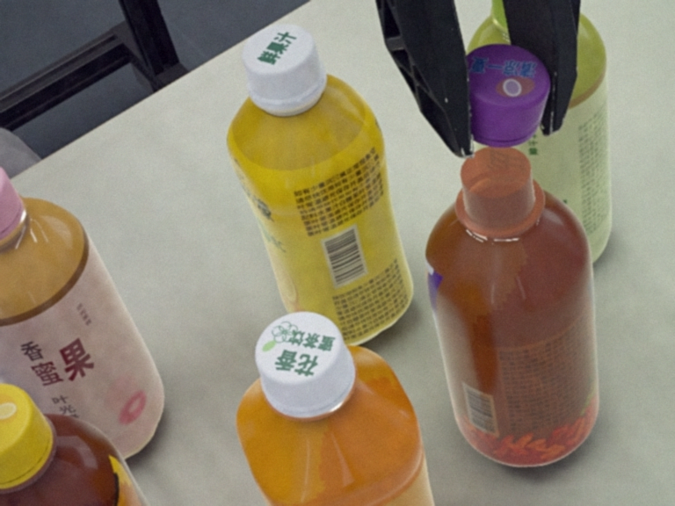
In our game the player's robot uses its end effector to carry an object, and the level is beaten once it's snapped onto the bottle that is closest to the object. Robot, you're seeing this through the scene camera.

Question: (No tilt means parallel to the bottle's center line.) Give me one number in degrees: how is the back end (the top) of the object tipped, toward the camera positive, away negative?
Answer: +3°

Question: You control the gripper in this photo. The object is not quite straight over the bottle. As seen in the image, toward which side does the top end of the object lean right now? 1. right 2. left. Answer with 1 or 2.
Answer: 1

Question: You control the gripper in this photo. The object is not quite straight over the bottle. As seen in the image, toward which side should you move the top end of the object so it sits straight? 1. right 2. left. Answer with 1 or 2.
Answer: 2

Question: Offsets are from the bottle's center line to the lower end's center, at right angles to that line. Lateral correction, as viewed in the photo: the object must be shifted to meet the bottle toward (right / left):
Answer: Left

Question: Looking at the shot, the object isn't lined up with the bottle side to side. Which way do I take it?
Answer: Left

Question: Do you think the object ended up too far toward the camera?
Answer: Yes

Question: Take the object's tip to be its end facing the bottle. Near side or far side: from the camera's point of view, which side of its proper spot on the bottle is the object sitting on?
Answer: Near side
